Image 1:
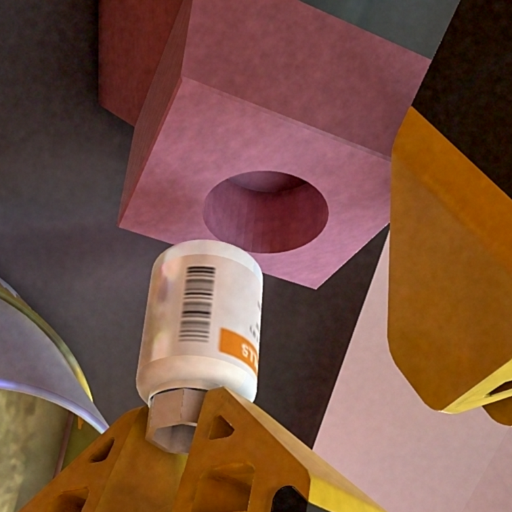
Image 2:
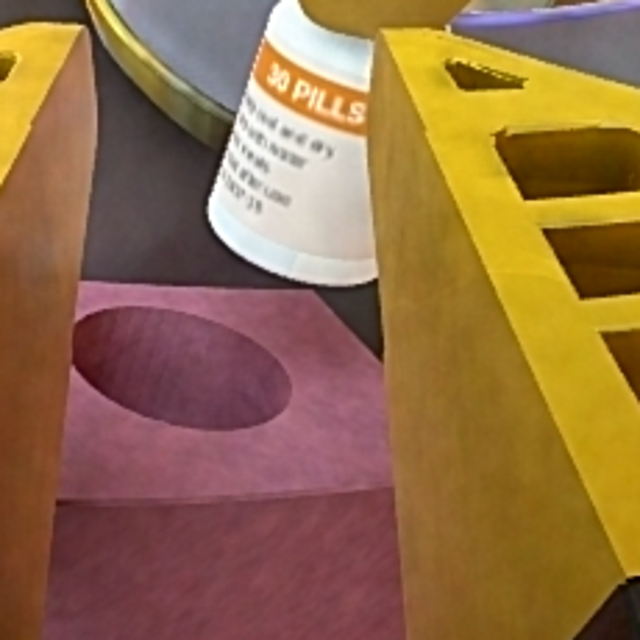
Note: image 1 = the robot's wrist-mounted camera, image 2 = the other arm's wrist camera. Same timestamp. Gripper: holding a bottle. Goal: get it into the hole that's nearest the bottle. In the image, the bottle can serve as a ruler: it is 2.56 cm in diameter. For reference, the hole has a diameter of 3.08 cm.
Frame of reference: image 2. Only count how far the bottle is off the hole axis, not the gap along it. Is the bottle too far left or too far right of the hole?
right
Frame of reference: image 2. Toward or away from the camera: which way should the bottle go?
Toward the camera
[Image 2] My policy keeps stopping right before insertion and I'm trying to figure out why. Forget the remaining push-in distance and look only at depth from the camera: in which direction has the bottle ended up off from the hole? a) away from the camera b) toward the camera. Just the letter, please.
a
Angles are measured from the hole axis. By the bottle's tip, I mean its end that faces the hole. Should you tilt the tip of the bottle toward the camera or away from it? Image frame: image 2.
toward
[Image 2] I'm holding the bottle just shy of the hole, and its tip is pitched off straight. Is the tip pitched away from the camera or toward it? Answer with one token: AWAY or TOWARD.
AWAY
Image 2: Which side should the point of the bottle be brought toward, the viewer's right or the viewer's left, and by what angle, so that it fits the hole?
The viewer's right, 2°
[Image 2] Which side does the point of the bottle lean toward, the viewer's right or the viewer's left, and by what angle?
The viewer's left, 2°
